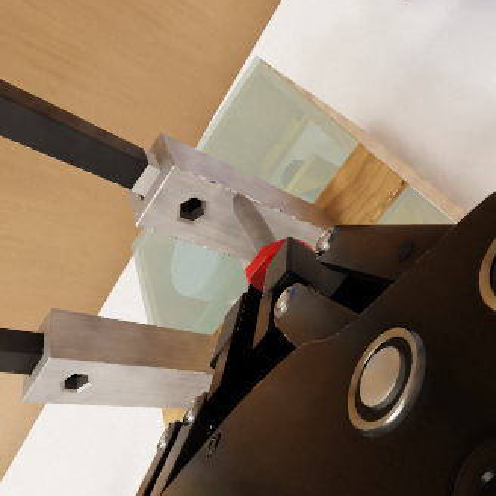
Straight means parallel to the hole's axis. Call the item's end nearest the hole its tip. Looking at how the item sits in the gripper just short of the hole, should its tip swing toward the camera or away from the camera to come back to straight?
Its tip should swing 3° away from the camera.
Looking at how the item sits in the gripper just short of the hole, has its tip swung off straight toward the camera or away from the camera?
Its tip has swung 3° toward the camera.
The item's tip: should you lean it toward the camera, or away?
away
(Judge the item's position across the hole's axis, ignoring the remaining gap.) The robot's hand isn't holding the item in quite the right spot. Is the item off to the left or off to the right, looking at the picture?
It's off to the right.
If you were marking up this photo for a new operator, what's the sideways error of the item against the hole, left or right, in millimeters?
Right, 12 mm
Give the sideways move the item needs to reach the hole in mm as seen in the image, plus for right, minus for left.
-12 mm
